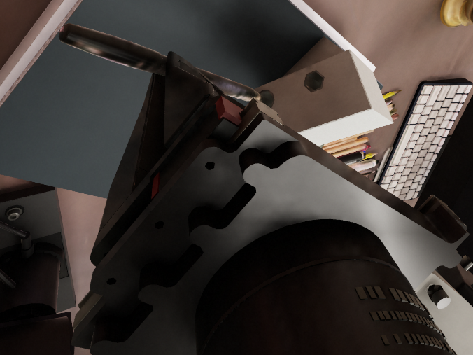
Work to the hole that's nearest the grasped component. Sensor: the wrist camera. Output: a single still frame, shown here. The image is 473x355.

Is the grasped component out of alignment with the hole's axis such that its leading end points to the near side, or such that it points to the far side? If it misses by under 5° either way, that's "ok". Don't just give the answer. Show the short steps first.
If it were straight, the grasped component would be seen about 34° from end-on
It's seen about 33° from end-on
Its tail end leans 34 - 33 = 1° to the near side, so its leading end points to the far side
=> ok

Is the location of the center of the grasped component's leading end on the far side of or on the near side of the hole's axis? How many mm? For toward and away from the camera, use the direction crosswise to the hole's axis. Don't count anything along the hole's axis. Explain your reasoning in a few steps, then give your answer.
Leading end at [260, 98], hole at [264, 100]
Gap along the axis ≈ 2.8 mm
Pushed straight in, it lands at [262, 99]
Its miss has a component of 2.1 px to the far side
Scale that way ≈ 1.16 px/mm
Offset = 2.1 / 1.16 = 1.8 mm
=> far side, 1.8 mm

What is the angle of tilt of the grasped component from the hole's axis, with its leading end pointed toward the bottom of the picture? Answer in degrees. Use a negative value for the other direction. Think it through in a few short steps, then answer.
Leading end at [260, 98]
50 mm back along its center line: [218, 83]
If it were straight, that would be at [217, 81]
The difference has a component of 1.8 px toward the bottom of the picture
At about 1.68 px/mm, that's 1.8 / 1.68 = 1.1 mm
Its tail end leans asin(1.1 / 50) = 1° that way, so its leading end points toward the top of the picture
=> -1

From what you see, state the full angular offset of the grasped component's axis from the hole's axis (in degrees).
2°
